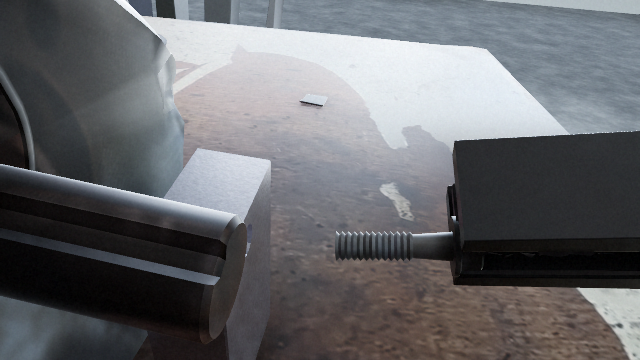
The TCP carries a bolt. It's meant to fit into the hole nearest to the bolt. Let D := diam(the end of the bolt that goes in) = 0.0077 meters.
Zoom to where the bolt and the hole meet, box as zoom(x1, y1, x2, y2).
zoom(200, 40, 520, 360)
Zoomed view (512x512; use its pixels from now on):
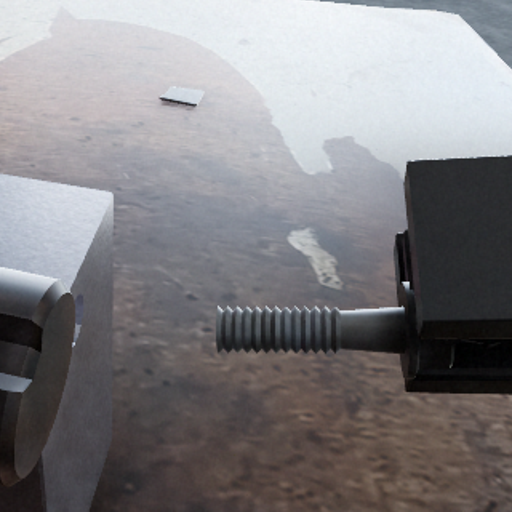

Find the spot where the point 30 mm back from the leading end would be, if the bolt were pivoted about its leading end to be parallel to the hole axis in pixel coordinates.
[399, 362]

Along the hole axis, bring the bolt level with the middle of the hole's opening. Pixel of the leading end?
[80, 304]

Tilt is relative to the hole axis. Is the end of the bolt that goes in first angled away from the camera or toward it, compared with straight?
away

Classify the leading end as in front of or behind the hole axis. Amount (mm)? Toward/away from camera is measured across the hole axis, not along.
behind, 0.9 mm

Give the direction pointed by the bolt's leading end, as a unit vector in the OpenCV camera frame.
[-0.99, 0.02, 0.15]

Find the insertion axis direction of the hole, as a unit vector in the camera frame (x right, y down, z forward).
[-0.98, -0.17, 0.10]

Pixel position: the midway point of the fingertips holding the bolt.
[412, 280]

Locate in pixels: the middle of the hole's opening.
[75, 321]

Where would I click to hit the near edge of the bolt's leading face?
[215, 329]

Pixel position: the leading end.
[218, 329]

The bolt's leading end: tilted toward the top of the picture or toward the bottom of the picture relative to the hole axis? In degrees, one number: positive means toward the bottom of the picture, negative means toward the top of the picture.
10

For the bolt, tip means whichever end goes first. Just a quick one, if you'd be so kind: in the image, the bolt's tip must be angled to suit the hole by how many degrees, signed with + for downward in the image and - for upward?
-10°

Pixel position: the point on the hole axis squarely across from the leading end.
[215, 347]
